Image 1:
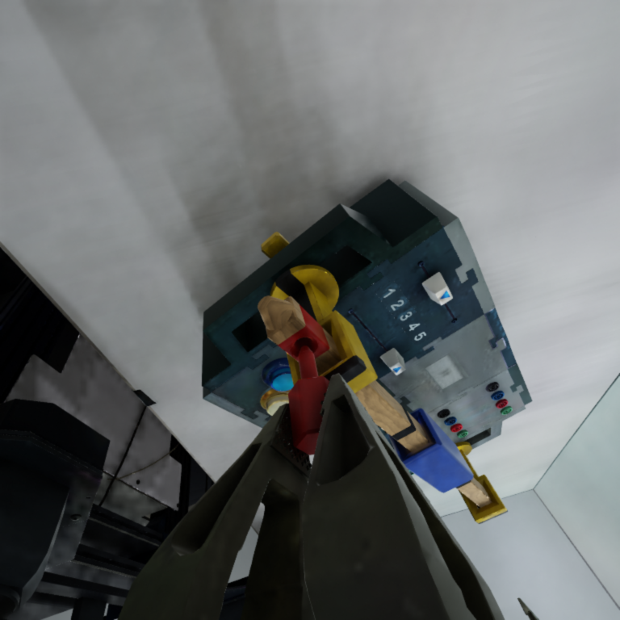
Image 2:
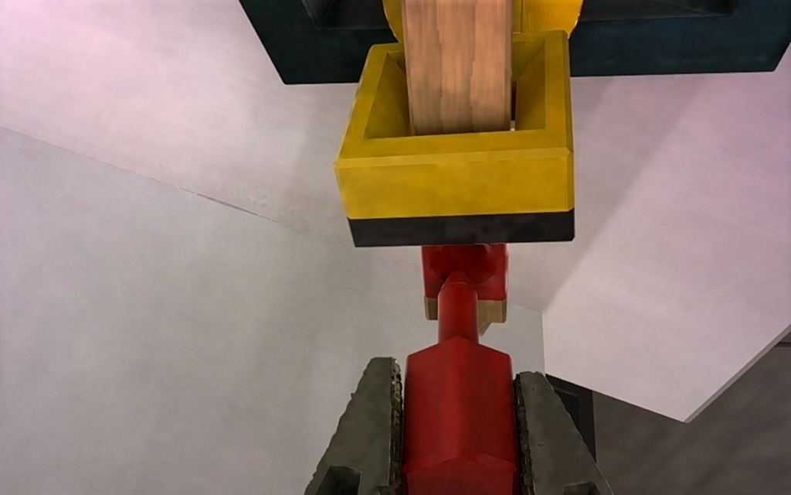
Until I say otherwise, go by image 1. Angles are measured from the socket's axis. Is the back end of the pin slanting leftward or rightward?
It slants leftward.
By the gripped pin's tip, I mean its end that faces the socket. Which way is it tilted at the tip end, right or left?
right
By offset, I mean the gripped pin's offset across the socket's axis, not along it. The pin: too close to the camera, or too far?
Too close
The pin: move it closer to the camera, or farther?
Farther
